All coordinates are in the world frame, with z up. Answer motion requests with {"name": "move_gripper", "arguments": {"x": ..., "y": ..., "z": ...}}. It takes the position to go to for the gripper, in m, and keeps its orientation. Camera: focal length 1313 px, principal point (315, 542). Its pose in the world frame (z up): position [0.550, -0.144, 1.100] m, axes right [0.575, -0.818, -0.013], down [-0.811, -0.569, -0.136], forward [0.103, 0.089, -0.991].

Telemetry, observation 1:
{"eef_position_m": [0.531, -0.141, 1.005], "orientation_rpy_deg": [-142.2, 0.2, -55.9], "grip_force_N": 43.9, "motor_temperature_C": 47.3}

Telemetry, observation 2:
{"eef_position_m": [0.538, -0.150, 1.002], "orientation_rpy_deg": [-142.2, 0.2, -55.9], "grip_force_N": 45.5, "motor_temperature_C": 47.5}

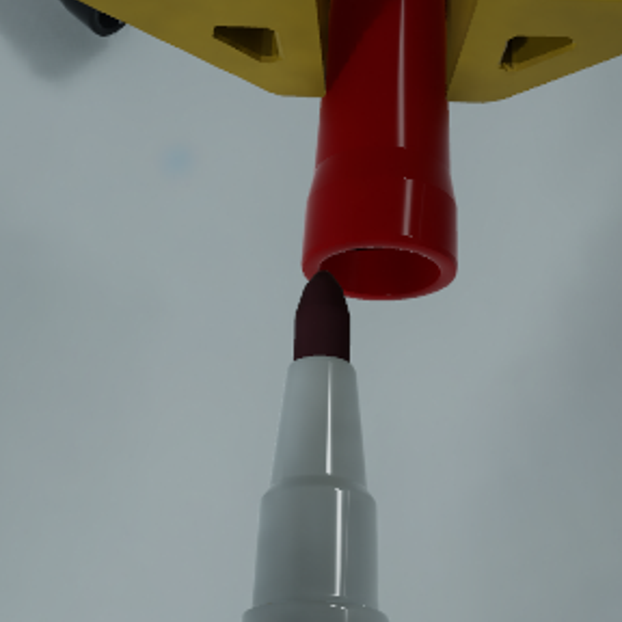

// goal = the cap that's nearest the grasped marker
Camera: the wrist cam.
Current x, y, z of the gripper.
[0.538, -0.150, 1.002]

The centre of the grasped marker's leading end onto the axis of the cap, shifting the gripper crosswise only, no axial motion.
{"name": "move_gripper", "arguments": {"x": 0.540, "y": -0.154, "z": 0.994}}
